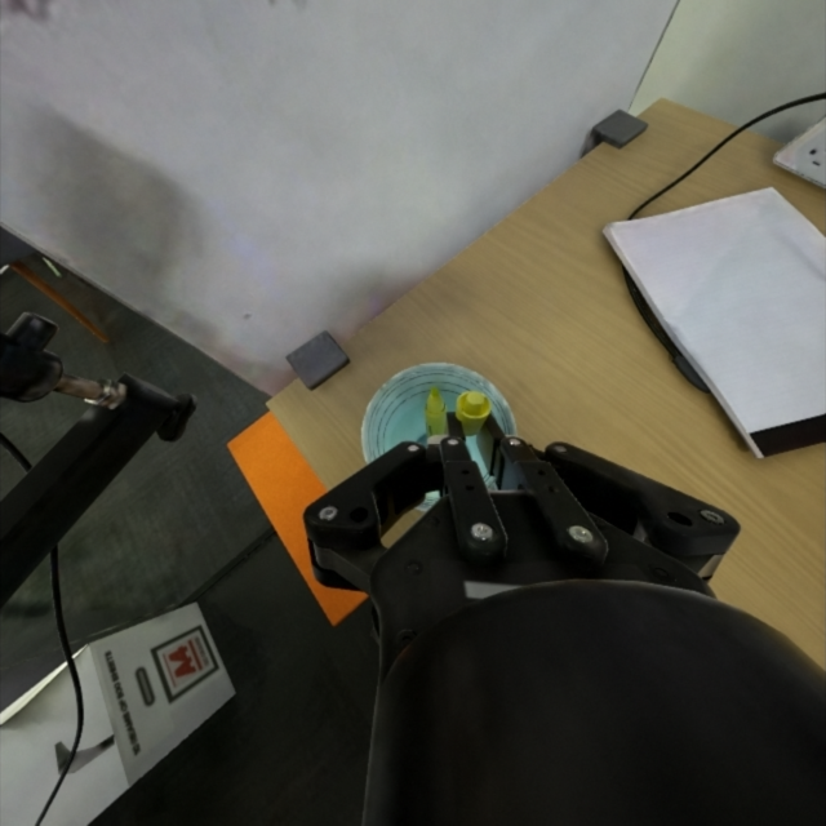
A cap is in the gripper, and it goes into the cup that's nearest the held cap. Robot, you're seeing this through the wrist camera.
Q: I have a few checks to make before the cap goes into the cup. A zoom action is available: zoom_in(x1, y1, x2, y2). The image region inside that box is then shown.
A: zoom_in(320, 230, 650, 560)
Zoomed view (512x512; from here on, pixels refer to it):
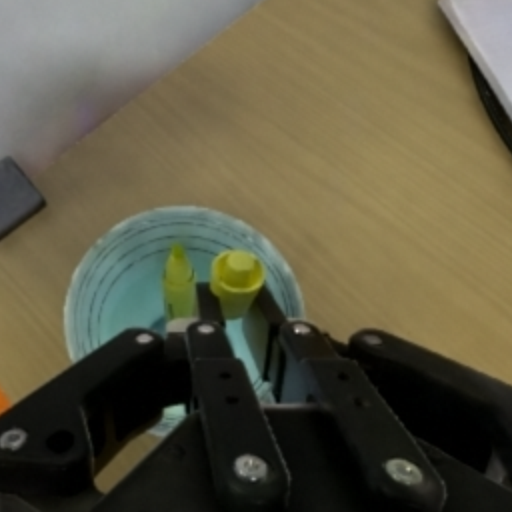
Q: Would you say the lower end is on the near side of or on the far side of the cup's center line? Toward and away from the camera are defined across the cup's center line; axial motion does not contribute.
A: Far side
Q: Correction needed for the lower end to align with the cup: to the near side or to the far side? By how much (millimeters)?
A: Near side, 4.7 mm
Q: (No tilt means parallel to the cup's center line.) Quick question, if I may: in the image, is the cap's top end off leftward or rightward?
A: It is off 2.6° rightward.
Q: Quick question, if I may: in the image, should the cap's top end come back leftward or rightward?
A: It should come back 2.6° leftward.
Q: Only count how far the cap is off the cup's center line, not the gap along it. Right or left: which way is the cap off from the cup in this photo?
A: It's off to the right.
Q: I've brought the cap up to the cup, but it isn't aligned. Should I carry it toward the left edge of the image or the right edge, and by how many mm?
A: The left edge, 18.5 mm
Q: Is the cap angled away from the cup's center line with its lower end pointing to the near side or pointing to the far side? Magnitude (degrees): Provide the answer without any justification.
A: Near side, 16.3°
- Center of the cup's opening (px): [180, 312]
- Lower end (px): [229, 304]
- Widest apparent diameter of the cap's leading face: 39 px
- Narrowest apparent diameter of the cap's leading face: 32 px
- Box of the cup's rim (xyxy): [70, 211, 297, 431]
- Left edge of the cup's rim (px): [70, 299]
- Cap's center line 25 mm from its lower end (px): [239, 265]
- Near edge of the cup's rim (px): [165, 431]
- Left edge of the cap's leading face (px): [210, 301]
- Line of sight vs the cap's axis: 33.2°
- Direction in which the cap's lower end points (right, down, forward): [0.01, 0.56, 0.83]
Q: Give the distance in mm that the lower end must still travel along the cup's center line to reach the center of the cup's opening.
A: Hard to tell from nearly end-on: probably 0 to 13 mm. A side view would settle it.
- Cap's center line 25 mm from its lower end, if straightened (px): [235, 283]
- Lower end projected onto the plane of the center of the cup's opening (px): [228, 306]
